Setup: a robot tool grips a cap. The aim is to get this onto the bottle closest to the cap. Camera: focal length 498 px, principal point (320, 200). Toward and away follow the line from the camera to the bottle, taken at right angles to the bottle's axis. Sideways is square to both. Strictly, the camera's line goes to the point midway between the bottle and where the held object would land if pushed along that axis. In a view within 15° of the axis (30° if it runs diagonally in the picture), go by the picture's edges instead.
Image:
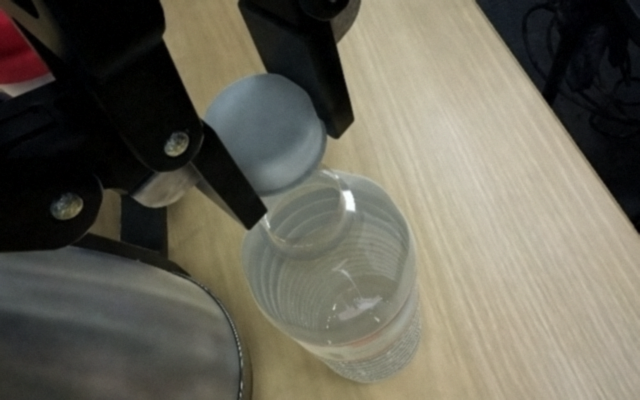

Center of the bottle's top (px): (302, 206)
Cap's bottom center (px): (270, 145)
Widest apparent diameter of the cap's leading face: 116 px
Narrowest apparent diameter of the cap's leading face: 94 px
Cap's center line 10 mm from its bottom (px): (257, 122)
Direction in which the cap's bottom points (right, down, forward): [0.20, 0.44, 0.88]
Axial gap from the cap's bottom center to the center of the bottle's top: 28.2 mm
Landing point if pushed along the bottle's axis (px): (296, 194)
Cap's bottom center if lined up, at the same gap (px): (276, 159)

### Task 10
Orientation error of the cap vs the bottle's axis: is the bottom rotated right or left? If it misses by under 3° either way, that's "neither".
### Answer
neither

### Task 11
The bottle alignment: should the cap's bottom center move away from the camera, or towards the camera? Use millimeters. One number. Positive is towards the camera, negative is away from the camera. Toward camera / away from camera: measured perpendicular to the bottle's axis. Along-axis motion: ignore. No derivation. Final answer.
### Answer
4.6

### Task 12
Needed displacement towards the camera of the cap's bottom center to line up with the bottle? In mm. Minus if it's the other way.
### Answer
4.6

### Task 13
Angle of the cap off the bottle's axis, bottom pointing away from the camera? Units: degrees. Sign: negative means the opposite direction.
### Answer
-0.6
